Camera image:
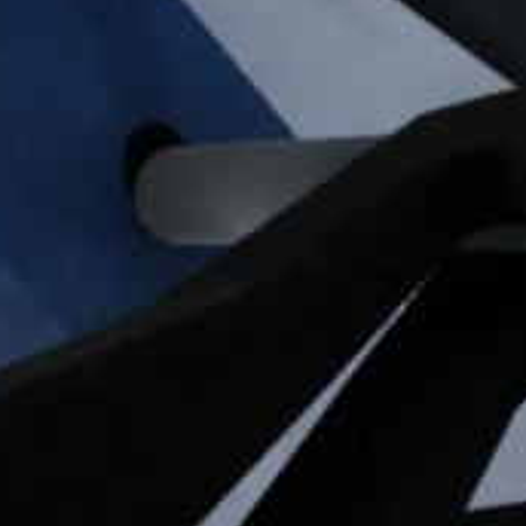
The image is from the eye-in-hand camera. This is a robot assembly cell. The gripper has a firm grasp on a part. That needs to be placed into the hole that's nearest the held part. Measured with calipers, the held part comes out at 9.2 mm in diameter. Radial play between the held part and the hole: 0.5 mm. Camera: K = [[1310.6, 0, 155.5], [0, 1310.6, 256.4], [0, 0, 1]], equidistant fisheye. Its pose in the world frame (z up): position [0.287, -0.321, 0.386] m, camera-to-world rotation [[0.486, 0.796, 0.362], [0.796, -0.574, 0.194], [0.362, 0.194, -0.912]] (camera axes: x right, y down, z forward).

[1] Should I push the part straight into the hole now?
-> Not yet. Tilt the part's tail end 6.8 deg toward the top of the picture and 6.9 deg further from the camera, pivoting on its leading end. Shift the part 2.3 mm toward the top of the picture and 0.6 mm further from the camera. Then guide it straight in.
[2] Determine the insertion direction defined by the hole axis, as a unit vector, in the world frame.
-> [0.00, -0.50, -0.87]
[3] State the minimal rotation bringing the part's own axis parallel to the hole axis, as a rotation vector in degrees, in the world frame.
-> [-9, -3, 2]
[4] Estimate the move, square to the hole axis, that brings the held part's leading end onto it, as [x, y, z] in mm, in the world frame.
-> [-1.8, 1.3, -0.8]
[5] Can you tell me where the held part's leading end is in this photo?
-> (167, 195)
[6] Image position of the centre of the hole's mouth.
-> (160, 172)
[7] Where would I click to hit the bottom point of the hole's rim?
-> (172, 223)
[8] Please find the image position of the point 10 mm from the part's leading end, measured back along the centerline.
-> (240, 193)
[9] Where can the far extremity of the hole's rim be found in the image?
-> (194, 165)
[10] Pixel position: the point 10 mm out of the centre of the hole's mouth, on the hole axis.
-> (238, 154)
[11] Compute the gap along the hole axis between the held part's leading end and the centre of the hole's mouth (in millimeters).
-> 0.8
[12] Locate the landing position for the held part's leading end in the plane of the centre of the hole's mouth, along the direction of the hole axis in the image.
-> (161, 196)
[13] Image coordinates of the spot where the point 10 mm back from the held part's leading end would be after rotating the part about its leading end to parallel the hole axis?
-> (246, 178)
